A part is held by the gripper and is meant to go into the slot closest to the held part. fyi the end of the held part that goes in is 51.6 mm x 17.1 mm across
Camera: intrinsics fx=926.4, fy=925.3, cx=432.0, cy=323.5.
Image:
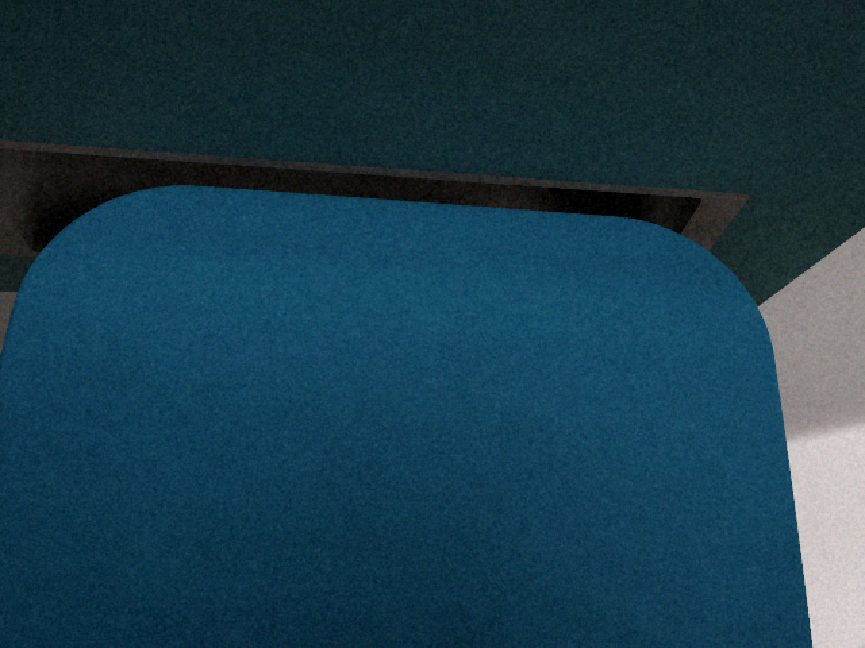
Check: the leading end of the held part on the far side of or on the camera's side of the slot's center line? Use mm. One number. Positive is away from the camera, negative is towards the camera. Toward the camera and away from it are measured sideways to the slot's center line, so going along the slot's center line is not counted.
-2.3

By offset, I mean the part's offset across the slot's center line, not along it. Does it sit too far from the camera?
No.

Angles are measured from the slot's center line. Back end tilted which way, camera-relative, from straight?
Toward the camera.

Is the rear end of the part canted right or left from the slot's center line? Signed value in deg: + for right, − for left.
0

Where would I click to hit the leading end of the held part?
(402, 254)

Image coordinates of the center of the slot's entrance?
(342, 229)

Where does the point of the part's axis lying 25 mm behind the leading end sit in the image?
(385, 586)

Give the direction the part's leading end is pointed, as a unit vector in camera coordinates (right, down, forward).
[0.03, -0.90, 0.44]

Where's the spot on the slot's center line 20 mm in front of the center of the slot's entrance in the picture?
(324, 481)

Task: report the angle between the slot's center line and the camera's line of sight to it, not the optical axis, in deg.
67°

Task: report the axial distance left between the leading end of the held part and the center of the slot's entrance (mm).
2.7 mm

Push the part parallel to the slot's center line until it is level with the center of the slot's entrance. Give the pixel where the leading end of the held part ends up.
(404, 221)
